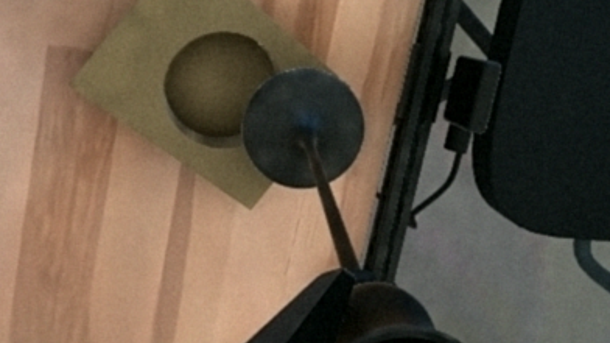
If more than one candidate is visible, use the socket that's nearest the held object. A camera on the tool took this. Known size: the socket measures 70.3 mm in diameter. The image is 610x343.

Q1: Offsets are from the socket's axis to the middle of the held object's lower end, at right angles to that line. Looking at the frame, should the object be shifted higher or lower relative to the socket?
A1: Higher

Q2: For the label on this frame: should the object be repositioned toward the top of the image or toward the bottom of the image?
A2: Top

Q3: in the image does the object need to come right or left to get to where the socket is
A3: left

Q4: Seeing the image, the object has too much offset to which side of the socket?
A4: The right

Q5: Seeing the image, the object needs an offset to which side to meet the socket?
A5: The left

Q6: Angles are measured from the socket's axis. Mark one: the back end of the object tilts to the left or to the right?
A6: left
